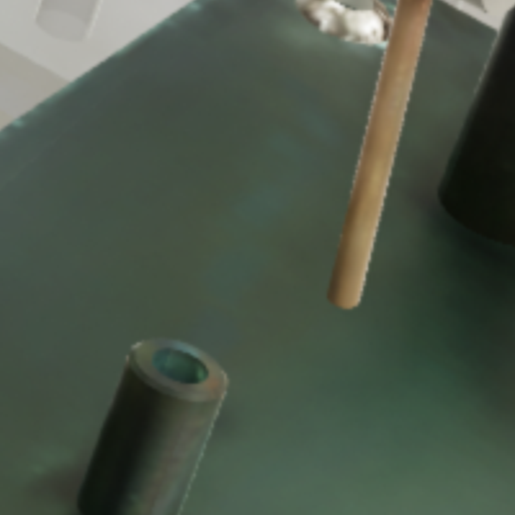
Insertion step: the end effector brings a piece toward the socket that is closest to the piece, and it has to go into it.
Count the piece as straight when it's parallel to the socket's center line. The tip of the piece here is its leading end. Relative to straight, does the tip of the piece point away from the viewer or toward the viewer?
toward

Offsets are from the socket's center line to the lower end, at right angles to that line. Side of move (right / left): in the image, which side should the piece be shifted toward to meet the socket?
Left

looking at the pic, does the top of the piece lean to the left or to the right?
left

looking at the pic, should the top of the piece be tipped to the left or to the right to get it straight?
right

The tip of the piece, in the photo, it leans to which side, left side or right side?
right
